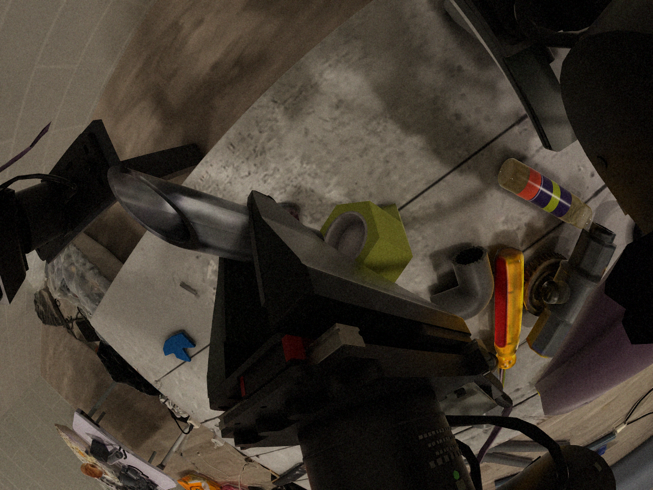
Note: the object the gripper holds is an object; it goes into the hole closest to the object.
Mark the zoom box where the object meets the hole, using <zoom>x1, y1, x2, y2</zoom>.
<zoom>140, 110, 410, 380</zoom>
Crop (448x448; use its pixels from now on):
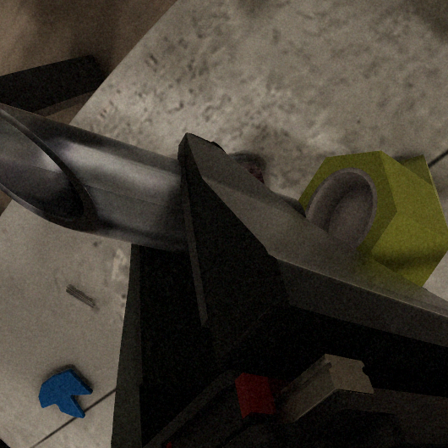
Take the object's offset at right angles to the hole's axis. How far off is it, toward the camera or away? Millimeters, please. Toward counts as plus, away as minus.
-15.4 mm
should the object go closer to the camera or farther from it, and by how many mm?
closer to the camera, 15.4 mm
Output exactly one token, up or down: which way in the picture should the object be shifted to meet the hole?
up
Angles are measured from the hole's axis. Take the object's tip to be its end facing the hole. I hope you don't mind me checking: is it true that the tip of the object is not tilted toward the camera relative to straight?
Yes
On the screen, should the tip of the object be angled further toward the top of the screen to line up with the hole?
No
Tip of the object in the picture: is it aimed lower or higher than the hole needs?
higher
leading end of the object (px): [280, 234]
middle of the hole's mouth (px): [338, 212]
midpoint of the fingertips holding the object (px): [196, 188]
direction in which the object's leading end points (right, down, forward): [0.71, 0.21, 0.68]
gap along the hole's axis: 5.8 mm
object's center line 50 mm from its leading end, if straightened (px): [151, 180]
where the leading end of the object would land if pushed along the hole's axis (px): [292, 239]
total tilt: 6°
